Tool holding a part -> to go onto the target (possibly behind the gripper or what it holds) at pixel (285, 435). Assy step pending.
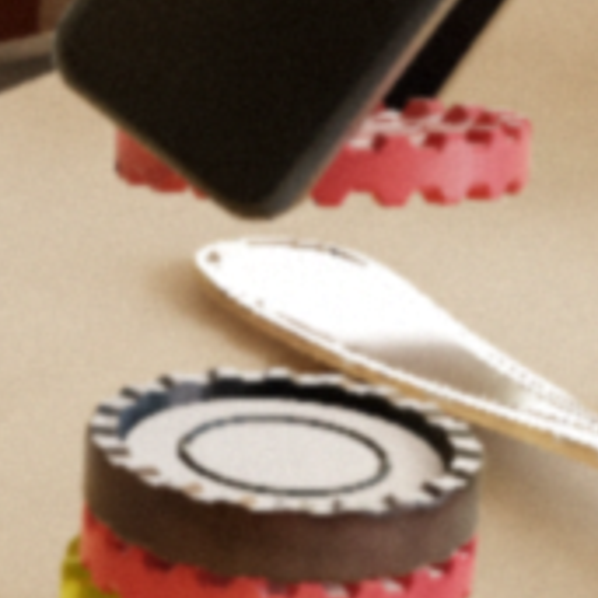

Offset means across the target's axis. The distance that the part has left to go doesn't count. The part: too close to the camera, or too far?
Too close

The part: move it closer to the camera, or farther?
Farther

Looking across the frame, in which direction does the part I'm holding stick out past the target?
To the right.

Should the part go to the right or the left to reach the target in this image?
The left

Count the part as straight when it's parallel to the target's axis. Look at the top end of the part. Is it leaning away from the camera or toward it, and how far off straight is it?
Away from the camera, 10.2 degrees

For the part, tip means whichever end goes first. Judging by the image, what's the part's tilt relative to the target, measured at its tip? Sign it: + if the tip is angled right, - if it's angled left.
3.2°

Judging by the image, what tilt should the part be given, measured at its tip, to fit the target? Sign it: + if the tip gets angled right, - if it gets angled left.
-3.2°
